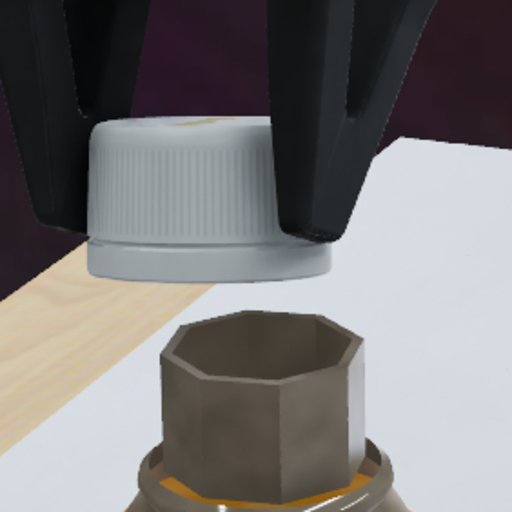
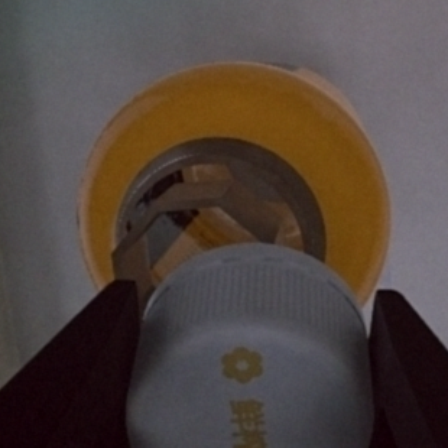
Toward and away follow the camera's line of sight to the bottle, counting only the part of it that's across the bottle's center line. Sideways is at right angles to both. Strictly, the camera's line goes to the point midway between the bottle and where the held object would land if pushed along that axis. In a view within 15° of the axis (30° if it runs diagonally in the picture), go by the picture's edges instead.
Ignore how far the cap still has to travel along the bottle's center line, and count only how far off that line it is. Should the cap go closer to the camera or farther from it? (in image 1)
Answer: Closer

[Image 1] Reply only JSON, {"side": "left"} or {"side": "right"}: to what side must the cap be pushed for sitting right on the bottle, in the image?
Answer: {"side": "right"}

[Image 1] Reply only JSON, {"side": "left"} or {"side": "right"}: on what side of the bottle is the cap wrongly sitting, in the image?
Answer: {"side": "left"}

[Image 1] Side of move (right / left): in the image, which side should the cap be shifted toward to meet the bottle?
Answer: Right

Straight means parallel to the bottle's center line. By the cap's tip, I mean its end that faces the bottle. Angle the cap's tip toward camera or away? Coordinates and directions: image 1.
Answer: away

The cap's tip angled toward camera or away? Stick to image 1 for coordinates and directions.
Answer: toward
